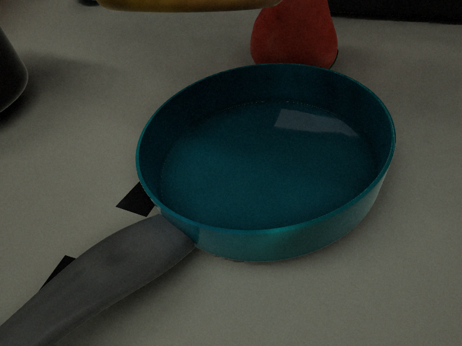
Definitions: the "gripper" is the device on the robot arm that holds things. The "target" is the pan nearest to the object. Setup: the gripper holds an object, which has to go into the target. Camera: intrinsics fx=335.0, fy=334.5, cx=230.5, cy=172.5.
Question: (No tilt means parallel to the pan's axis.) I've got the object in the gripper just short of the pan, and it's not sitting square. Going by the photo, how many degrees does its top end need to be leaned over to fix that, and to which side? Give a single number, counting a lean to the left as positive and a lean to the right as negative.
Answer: 9.4°
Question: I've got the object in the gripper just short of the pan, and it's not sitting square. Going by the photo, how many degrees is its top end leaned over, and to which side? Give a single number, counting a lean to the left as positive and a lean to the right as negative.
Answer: -9.4°
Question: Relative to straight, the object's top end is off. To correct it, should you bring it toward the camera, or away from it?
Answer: toward
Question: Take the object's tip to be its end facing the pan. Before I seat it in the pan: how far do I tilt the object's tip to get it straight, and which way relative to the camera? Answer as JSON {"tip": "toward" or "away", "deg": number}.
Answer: {"tip": "away", "deg": 15.7}
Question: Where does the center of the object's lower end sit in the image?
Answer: (193, 7)
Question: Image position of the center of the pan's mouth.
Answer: (258, 127)
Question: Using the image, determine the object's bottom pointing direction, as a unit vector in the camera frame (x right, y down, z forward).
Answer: [0.01, 0.87, 0.50]
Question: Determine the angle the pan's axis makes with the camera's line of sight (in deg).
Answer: 51.5
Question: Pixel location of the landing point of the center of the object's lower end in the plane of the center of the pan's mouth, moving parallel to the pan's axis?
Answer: (222, 134)
